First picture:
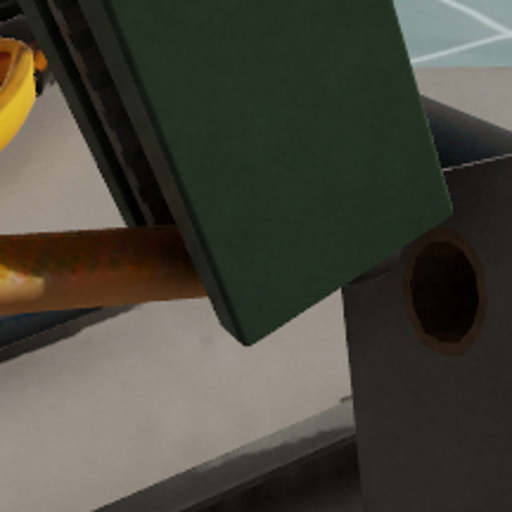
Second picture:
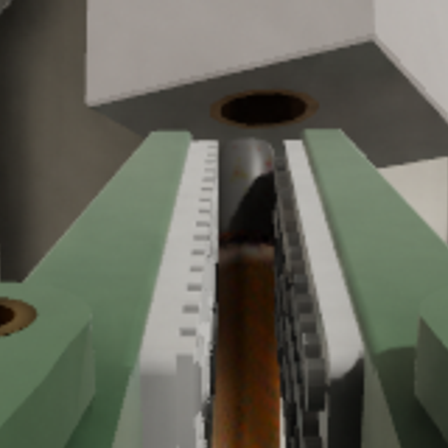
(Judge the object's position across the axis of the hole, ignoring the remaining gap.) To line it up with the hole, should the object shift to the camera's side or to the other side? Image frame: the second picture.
the other side

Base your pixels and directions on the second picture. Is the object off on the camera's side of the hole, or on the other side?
the camera's side

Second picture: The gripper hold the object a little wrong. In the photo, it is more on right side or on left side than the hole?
Left side

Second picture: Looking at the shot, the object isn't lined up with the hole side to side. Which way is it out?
Left
